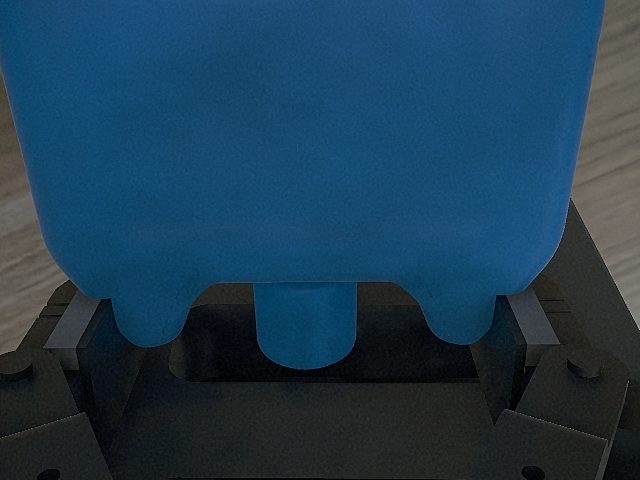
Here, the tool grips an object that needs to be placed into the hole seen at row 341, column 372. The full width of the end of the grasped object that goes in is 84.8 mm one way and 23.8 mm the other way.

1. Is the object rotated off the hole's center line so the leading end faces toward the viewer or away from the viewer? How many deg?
Toward, 3°
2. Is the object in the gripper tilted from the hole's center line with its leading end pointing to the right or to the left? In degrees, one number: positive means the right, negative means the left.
1
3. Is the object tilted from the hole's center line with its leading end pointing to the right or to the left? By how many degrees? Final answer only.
Right, 1°
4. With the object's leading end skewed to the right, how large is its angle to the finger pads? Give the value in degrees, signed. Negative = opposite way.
0
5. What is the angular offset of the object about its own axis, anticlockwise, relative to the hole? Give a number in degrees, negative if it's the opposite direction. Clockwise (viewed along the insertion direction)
0
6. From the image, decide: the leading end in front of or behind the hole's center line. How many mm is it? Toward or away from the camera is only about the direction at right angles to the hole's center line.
In front, 10.8 mm
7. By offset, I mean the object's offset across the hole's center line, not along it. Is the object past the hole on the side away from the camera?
No
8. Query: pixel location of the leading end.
[306, 338]
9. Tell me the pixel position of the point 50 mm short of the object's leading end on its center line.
[300, 97]
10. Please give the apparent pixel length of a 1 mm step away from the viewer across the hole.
3.2
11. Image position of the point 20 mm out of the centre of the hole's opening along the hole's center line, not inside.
[376, 267]
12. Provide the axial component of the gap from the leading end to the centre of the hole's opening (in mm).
10.0 mm
